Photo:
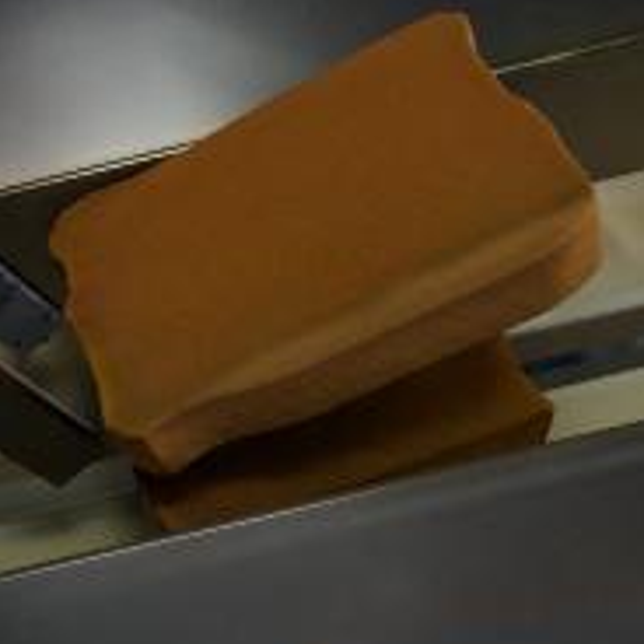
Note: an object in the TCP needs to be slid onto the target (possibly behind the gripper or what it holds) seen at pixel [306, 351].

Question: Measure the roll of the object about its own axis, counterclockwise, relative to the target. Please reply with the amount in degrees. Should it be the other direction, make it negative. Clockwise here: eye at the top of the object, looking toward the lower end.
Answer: -5
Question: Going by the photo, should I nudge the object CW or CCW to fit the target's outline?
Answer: Nudge it 5° CCW.
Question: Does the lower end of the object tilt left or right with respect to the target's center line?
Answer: right
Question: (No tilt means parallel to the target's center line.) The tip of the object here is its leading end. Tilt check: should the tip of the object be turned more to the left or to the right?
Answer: left
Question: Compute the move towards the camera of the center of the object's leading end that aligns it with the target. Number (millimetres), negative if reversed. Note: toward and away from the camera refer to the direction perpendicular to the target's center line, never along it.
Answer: 3.6
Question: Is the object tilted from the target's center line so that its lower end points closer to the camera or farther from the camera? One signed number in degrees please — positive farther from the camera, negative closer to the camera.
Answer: -1
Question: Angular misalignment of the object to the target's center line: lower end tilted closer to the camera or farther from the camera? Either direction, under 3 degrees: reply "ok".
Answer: ok
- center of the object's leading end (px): (304, 268)
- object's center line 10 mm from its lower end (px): (286, 230)
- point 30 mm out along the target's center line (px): (304, 240)
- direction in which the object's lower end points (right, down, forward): [0.43, 0.54, 0.73]
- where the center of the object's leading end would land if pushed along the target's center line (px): (305, 338)
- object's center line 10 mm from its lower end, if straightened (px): (303, 227)
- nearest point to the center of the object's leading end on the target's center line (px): (305, 281)
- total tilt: 18 degrees
